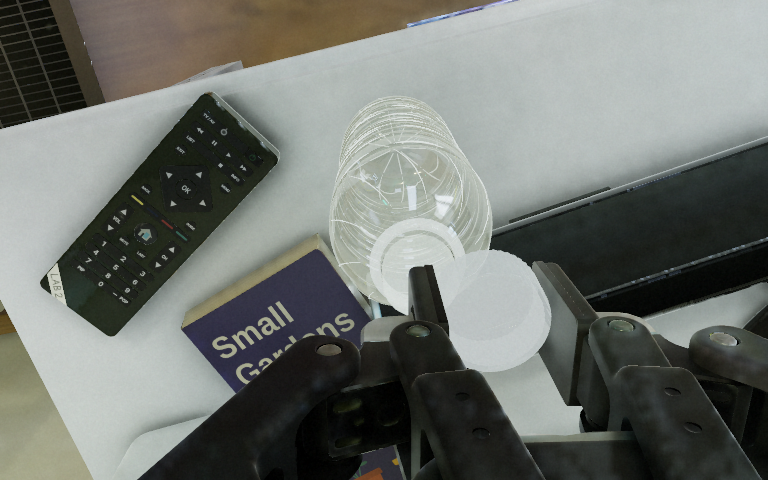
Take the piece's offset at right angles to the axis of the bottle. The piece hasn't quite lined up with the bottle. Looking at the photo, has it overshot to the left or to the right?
It has overshot to the right.

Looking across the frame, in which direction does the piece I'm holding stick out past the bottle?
To the right.

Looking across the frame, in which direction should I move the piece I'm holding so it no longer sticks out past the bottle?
To the left.

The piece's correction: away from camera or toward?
Away from the camera.

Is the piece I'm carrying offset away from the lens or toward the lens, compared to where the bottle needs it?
It's offset toward the lens.
